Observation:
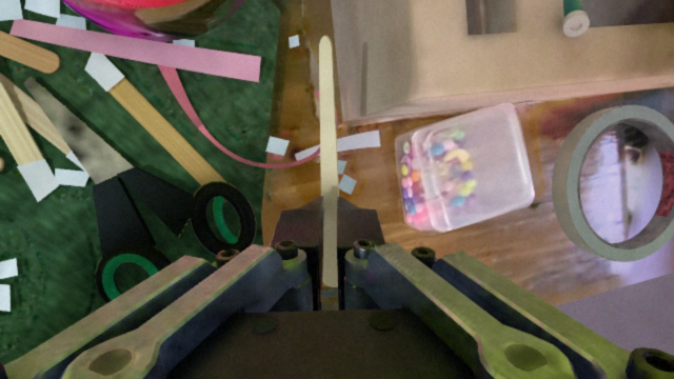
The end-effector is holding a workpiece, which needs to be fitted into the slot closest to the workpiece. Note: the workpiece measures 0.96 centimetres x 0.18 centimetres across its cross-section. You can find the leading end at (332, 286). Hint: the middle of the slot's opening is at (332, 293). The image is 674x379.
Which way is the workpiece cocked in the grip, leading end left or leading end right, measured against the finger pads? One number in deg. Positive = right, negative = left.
0
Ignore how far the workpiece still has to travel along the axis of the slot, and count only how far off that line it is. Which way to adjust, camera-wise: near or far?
Far.
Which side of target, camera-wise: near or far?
Near.
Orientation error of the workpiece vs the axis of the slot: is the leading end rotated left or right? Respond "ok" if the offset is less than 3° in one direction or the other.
ok
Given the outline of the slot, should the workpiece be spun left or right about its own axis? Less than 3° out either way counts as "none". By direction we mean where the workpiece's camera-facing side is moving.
right
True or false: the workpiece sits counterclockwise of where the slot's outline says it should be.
False.
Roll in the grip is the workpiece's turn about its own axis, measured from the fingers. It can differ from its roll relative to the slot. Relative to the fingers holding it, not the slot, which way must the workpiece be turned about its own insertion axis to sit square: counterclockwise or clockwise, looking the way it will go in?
Counterclockwise
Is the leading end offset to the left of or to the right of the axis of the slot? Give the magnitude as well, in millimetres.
left, 0.1 mm
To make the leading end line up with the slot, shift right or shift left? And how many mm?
right, 0.1 mm
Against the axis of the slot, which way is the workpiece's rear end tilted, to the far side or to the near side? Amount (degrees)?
far side, 3°
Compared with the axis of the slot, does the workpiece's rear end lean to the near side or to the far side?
far side
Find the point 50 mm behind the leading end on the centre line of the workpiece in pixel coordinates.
(330, 196)
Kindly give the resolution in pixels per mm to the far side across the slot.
1.6
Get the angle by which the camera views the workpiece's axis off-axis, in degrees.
44°
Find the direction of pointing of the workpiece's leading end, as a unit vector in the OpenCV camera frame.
[0.02, 0.85, 0.52]
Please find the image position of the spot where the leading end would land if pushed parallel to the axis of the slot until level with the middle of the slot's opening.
(332, 297)
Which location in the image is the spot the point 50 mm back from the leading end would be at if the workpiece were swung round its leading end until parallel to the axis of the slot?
(332, 200)
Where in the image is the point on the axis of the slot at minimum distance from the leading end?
(332, 282)
